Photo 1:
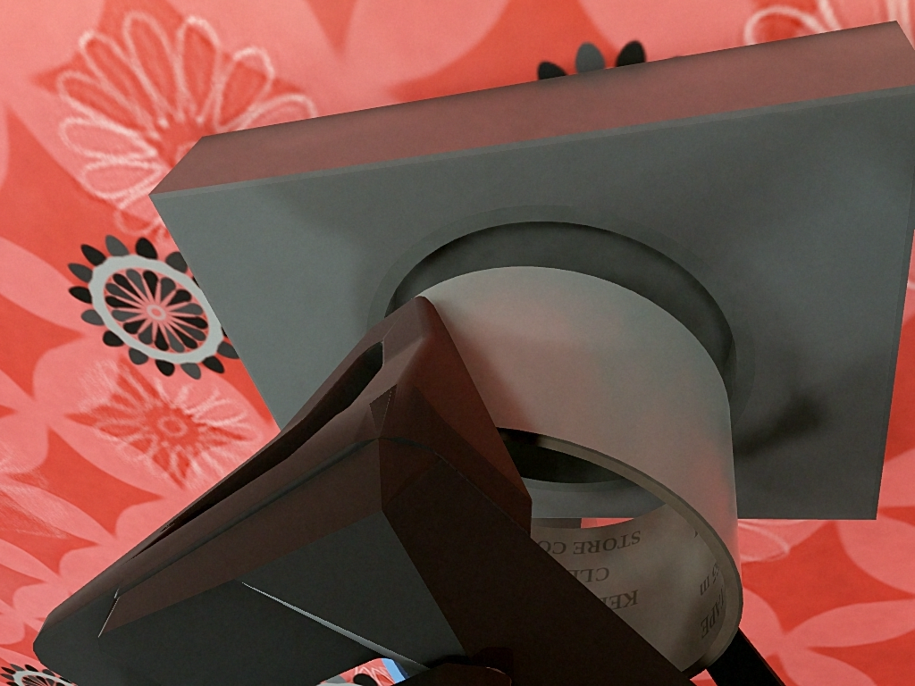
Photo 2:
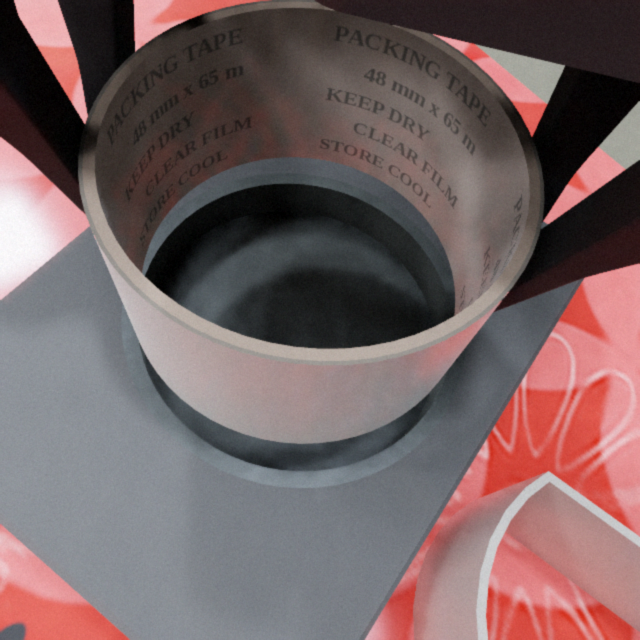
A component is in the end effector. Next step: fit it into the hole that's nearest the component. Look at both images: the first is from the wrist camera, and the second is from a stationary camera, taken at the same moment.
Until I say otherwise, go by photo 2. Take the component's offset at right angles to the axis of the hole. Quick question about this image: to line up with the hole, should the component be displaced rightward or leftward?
It should be displaced rightward.
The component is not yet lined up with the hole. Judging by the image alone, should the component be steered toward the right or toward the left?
Toward the right
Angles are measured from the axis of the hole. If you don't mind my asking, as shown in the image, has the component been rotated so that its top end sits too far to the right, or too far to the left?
Its top end sits 2.8° too far to the left.
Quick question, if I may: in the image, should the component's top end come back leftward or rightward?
It should come back 2.8° rightward.
